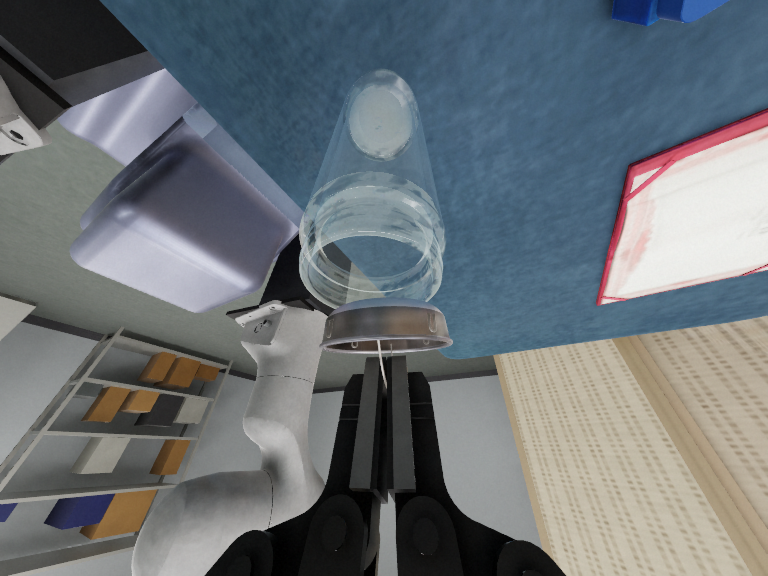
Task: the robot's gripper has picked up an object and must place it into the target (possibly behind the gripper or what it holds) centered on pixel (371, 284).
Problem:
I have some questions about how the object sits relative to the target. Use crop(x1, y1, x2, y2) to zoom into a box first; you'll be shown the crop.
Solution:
crop(280, 160, 530, 410)
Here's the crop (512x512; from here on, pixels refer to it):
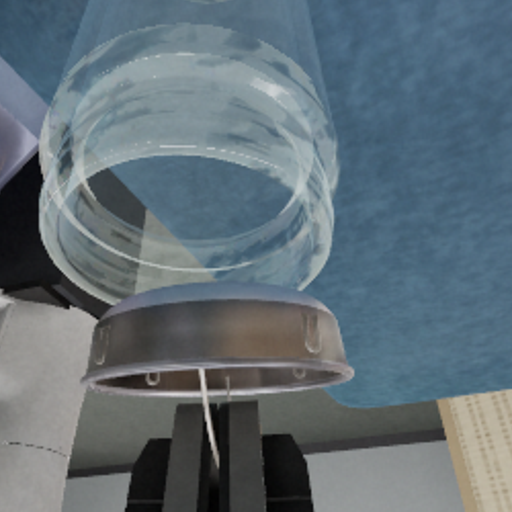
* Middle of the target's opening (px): [186, 254]
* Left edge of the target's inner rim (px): [58, 248]
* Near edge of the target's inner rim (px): [186, 156]
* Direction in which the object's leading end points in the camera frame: [-0.03, -0.94, 0.35]
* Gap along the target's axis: 9.1 mm
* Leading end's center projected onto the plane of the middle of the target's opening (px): [215, 273]
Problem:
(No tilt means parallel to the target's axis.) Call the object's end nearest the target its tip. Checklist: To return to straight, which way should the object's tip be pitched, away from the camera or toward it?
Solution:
The tip should be pitched 15° away from the camera.
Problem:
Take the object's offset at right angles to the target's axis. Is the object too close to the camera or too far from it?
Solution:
Too far
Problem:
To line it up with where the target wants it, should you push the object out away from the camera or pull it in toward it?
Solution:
Pull in
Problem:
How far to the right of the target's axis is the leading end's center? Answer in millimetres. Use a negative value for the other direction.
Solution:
6.3
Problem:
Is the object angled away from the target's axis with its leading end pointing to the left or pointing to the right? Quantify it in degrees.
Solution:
Left, 4°
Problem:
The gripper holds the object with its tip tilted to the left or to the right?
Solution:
The tip is tilted to the left.
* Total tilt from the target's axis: 15°
